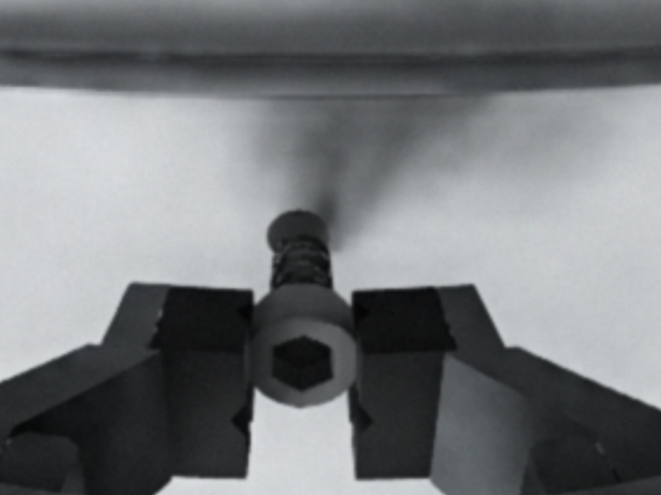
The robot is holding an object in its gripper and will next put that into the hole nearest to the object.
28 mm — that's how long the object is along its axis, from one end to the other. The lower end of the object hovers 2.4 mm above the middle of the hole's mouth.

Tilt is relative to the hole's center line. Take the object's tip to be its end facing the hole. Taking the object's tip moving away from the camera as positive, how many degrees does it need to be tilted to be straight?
-9°
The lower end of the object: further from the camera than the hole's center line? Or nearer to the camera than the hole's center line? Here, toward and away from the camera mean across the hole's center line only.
Further
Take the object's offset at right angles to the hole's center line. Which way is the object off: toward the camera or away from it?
Away from the camera, 2 mm.
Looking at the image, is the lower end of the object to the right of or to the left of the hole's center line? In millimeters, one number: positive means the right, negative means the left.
0
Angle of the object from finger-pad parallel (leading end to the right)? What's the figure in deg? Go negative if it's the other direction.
0
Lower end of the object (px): (301, 258)
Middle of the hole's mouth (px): (298, 236)
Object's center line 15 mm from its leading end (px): (302, 307)
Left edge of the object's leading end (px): (272, 259)
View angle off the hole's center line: 33 degrees
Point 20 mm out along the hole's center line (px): (301, 322)
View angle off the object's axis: 25 degrees
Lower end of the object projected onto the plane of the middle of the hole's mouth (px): (301, 249)
